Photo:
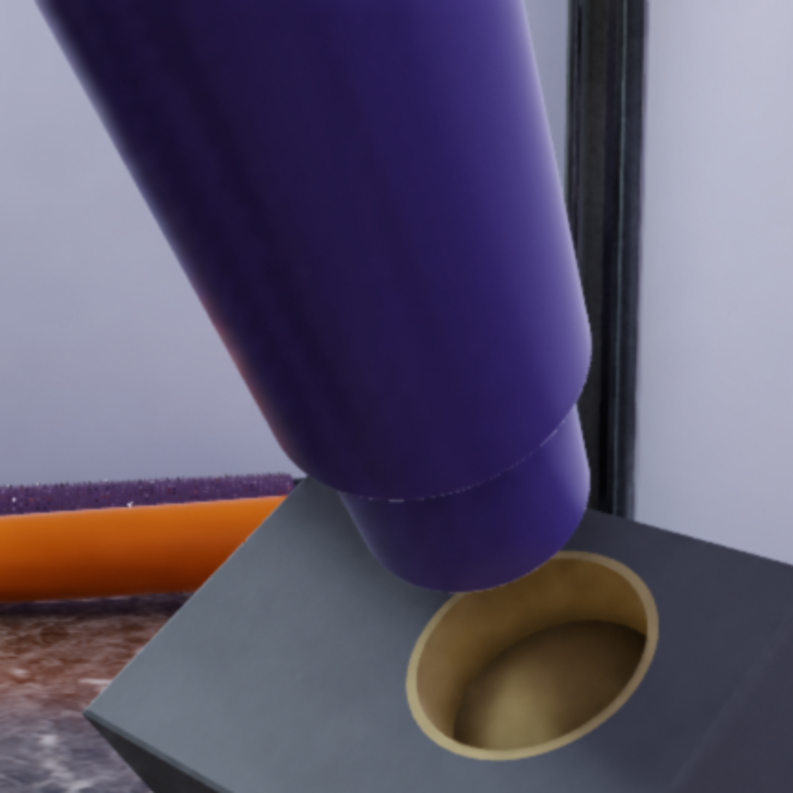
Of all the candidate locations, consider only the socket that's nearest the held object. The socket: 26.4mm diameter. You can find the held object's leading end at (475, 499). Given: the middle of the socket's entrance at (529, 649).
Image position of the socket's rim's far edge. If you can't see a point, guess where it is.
(492, 577)
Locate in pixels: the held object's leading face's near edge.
(518, 585)
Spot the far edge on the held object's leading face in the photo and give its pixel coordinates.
(436, 422)
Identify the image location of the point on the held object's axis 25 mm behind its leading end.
(415, 335)
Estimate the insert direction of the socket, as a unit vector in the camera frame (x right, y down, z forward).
[0.35, 0.68, 0.64]
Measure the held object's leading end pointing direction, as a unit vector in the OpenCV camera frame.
[0.21, 0.57, 0.79]
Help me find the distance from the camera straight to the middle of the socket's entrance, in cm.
15.0 cm
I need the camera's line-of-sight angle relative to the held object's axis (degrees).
39
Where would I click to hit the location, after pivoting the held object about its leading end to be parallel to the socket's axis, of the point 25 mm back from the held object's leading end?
(379, 311)
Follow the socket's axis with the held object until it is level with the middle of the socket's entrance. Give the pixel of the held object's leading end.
(526, 599)
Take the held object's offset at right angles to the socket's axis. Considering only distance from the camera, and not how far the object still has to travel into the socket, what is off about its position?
It is too far from the camera
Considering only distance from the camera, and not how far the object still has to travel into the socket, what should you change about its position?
Move it closer to the camera
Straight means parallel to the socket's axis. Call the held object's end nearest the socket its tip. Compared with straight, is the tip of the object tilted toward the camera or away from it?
The tip is tilted 13° away from the camera.
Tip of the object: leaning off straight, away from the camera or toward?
Away
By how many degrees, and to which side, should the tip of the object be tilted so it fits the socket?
4° to the right
